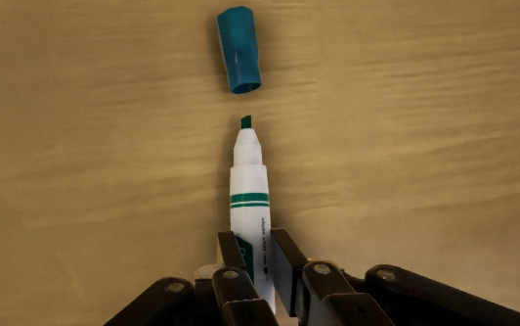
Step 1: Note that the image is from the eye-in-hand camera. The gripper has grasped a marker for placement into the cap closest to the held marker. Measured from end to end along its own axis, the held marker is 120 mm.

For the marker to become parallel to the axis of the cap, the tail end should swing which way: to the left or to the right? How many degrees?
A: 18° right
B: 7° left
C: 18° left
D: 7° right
D
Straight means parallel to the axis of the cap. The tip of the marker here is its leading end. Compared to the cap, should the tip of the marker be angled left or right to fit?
Left.
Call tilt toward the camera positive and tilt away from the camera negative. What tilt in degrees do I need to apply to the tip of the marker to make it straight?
+5°
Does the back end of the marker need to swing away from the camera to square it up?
Yes
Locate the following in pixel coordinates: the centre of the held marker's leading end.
(246, 114)
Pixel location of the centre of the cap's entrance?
(245, 88)
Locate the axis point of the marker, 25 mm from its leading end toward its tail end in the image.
(249, 169)
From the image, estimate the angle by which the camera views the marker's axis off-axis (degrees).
71
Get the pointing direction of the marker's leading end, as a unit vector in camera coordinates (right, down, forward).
[-0.03, -1.00, 0.06]
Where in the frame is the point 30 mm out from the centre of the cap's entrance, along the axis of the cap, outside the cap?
(257, 153)
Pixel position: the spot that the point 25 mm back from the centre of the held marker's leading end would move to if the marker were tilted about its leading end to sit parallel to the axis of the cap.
(256, 169)
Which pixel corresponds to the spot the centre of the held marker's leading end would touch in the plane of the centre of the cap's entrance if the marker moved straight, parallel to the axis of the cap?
(242, 89)
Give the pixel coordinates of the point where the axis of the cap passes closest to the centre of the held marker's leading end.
(250, 113)
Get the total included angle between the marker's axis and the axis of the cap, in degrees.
9
